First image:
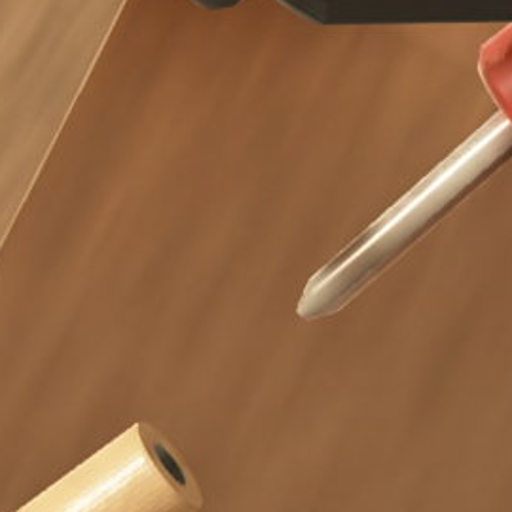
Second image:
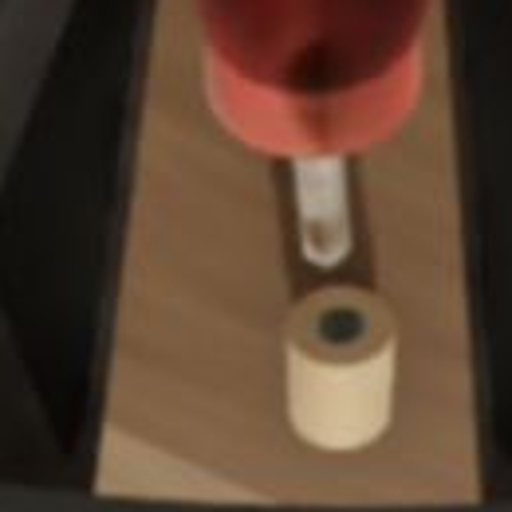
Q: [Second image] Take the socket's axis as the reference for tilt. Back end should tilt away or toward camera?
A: away
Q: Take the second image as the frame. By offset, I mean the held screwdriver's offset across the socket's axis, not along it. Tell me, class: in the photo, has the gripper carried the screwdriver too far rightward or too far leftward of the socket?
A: It has carried it too far leftward.
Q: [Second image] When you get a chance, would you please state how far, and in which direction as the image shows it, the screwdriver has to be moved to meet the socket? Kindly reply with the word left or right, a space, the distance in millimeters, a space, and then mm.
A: right 1.4 mm
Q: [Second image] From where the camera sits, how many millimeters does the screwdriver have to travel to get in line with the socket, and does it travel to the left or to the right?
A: 1.4 mm, to the right
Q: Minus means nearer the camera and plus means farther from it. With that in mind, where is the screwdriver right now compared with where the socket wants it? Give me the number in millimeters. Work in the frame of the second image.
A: -5.5 mm
